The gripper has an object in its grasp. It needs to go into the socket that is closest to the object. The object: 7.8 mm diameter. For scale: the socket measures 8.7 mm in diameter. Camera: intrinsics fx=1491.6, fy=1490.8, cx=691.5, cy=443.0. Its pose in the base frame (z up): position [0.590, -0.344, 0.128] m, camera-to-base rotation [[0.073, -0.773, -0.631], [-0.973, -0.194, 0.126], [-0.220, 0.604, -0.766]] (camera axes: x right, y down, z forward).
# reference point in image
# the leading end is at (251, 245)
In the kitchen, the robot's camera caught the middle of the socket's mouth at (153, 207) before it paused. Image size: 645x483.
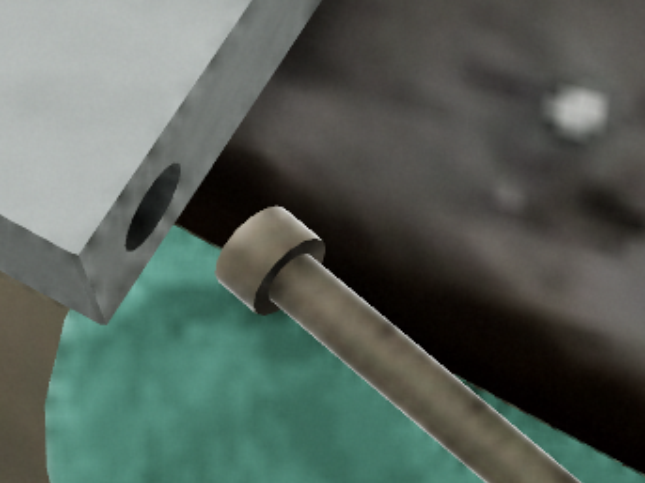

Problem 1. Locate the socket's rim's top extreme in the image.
(178, 162)
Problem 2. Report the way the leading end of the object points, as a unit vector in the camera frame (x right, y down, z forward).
[-0.77, -0.63, 0.12]
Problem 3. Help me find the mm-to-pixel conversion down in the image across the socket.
11.6
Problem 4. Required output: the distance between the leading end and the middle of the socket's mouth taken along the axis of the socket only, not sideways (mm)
10
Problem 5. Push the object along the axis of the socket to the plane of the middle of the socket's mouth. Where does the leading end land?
(135, 180)
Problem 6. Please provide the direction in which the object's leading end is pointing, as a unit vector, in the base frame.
[0.36, 0.88, -0.30]
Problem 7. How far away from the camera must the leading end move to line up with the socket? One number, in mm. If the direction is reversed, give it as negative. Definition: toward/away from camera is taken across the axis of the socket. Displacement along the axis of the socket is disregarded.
+9
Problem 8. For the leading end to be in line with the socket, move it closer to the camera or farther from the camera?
farther
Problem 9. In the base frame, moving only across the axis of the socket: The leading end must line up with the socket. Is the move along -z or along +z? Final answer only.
-z
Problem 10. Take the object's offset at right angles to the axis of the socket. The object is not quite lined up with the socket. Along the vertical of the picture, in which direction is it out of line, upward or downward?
Upward
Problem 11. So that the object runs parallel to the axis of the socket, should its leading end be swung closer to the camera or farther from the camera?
closer
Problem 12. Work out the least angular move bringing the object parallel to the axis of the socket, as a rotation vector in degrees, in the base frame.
[16, -7, -1]
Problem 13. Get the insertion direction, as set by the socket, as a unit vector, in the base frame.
[0.39, 0.92, 0.00]
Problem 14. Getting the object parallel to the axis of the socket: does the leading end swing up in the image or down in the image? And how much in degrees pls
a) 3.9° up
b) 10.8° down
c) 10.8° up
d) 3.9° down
b
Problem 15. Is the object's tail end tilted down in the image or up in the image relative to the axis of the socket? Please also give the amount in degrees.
10.8° down
